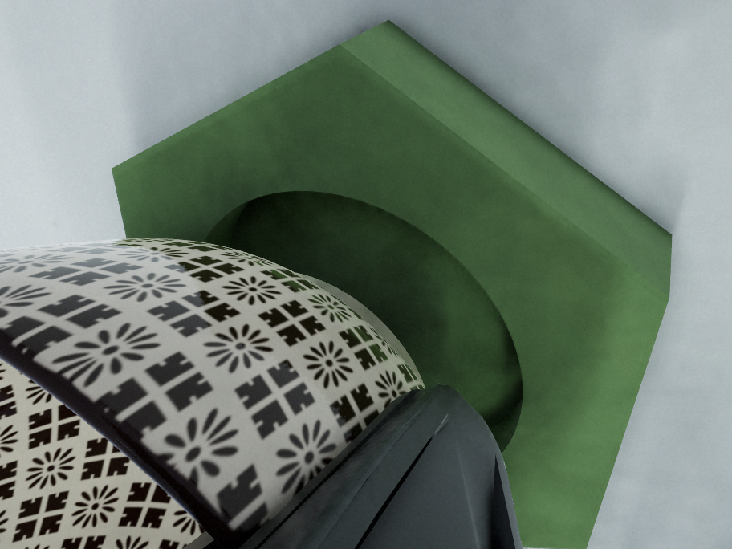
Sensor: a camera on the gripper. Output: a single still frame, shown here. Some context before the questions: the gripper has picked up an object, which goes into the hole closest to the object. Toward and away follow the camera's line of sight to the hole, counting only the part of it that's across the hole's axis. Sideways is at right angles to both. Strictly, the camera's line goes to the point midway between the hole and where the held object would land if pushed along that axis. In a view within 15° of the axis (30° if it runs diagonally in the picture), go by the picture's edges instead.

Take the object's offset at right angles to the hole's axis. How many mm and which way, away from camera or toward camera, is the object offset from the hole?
4.8 mm away from the camera.
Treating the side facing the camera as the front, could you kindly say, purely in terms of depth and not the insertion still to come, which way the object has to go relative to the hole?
Toward the front
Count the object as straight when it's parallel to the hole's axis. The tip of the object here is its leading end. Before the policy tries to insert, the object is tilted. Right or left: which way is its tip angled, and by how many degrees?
Right, 4 degrees
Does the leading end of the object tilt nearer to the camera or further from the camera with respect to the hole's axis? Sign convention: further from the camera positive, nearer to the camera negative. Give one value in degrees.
-3
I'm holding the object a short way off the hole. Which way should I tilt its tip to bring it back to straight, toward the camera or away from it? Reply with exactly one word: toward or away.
away
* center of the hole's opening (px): (340, 355)
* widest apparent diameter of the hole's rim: 365 px
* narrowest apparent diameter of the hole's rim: 251 px
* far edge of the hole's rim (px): (279, 438)
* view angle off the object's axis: 53°
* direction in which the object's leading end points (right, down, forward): [0.50, -0.45, 0.74]
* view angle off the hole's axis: 48°
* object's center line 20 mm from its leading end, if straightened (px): (270, 442)
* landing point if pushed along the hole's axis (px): (327, 364)
